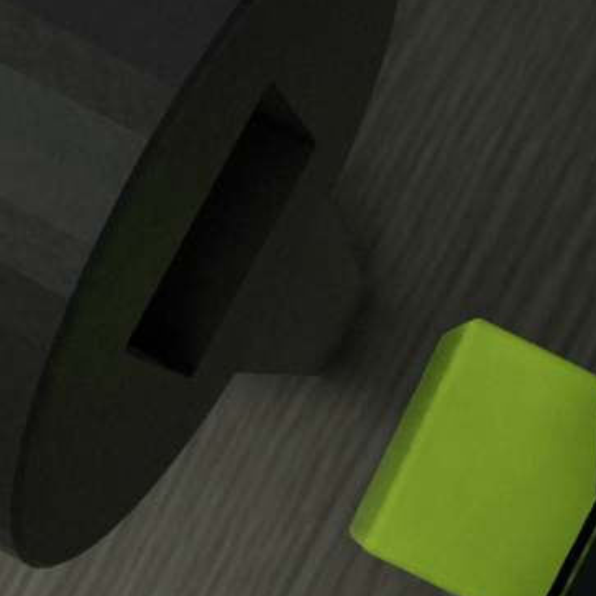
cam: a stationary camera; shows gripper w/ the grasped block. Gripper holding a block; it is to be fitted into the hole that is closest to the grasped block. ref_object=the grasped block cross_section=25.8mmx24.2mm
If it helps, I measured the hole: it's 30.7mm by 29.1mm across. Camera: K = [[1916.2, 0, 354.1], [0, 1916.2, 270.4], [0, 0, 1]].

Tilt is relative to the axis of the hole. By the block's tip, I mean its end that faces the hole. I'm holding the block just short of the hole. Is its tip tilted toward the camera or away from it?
Toward the camera.
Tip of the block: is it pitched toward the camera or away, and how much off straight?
Toward, 11°
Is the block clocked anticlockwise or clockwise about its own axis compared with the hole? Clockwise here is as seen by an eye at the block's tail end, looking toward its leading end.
Clockwise
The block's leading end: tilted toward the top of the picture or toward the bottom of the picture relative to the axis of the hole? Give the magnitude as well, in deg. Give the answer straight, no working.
Down, 2 deg
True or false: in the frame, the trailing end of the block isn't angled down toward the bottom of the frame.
True
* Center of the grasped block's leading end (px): (405, 430)
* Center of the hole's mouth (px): (227, 239)
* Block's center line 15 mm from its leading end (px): (540, 497)
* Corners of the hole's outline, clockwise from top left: (271, 78), (317, 144), (190, 378), (122, 352)
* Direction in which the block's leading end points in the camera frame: [-0.90, -0.44, -0.02]
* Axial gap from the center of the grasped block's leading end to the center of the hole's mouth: 24.9 mm
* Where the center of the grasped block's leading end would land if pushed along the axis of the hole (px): (190, 315)
